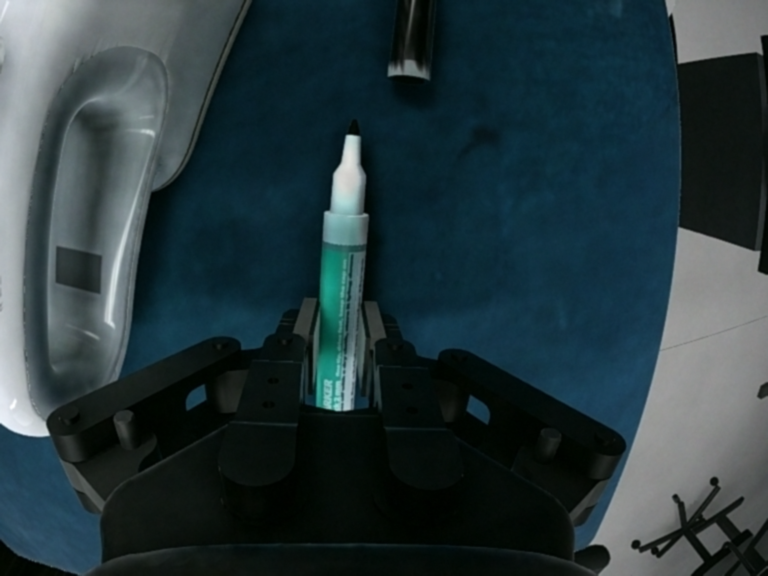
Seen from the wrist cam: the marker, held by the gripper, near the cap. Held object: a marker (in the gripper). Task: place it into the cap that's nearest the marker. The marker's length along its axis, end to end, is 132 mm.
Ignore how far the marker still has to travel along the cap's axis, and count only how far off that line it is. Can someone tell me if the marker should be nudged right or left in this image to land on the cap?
It should be nudged right.
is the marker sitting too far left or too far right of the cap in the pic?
too far left
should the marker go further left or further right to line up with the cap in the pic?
further right
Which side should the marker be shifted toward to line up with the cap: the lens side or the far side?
the far side
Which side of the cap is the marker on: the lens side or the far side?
the lens side
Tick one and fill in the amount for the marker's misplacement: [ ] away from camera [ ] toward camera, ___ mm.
Toward camera, 5.9 mm
